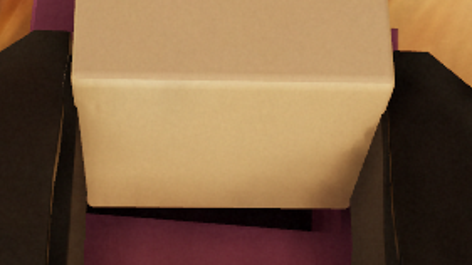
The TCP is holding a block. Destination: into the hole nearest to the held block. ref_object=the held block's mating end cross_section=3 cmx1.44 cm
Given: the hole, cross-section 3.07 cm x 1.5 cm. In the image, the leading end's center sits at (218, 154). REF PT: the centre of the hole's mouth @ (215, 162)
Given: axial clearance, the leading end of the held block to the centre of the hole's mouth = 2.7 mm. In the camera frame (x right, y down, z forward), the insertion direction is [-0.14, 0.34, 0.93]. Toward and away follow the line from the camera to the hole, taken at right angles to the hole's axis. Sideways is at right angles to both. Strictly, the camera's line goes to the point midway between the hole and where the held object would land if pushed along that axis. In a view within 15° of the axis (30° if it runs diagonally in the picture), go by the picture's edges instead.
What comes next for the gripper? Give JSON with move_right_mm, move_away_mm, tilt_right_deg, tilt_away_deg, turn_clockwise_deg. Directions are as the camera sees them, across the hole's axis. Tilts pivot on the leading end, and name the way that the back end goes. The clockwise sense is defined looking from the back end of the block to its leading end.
{"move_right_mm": 0.0, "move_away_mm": -0.2, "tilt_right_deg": 6, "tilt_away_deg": -5, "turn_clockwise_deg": 3}

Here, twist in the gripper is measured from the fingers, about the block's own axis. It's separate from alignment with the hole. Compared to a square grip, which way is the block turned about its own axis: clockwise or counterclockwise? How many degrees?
Counterclockwise, 1 degree

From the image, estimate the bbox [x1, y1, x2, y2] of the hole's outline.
[80, 91, 342, 234]

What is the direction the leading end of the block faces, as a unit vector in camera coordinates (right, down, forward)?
[-0.06, 0.45, 0.89]

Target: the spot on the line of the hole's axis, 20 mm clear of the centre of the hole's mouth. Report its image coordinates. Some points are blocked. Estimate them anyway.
(238, 105)

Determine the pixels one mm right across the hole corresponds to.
8.4

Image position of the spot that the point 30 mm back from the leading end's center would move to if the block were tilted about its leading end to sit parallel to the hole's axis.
(258, 57)

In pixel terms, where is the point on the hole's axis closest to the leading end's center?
(218, 155)

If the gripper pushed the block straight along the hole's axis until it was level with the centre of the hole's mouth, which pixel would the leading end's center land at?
(215, 161)

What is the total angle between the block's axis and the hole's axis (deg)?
8 degrees
